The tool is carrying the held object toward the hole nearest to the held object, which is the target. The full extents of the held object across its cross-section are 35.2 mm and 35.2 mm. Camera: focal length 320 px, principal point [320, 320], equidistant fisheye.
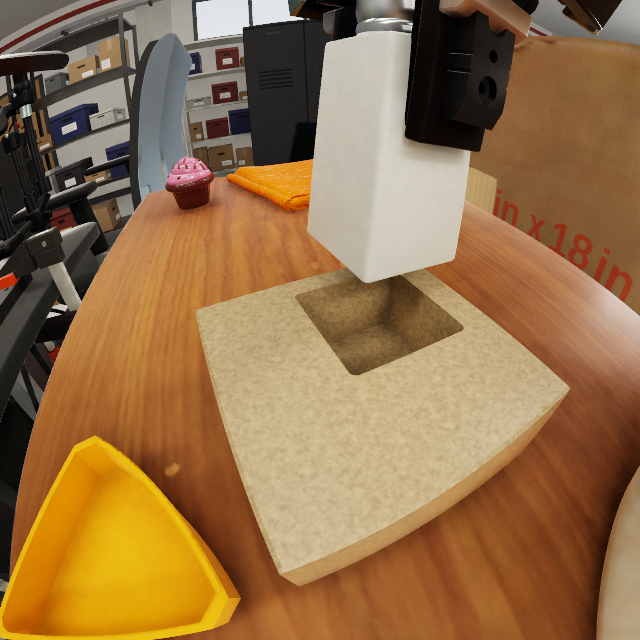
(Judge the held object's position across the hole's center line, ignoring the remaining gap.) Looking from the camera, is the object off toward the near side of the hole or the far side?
Far side
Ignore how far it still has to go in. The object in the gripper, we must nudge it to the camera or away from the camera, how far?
To the camera, 19 mm.
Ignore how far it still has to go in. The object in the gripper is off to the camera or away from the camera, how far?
Away from the camera, 19 mm.
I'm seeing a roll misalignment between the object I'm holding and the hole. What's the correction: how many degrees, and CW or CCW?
2° CW
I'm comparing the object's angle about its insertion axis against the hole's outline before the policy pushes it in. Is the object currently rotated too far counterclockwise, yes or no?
Yes.
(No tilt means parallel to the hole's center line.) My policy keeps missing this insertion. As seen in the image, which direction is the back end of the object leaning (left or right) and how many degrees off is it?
Right, 4 degrees
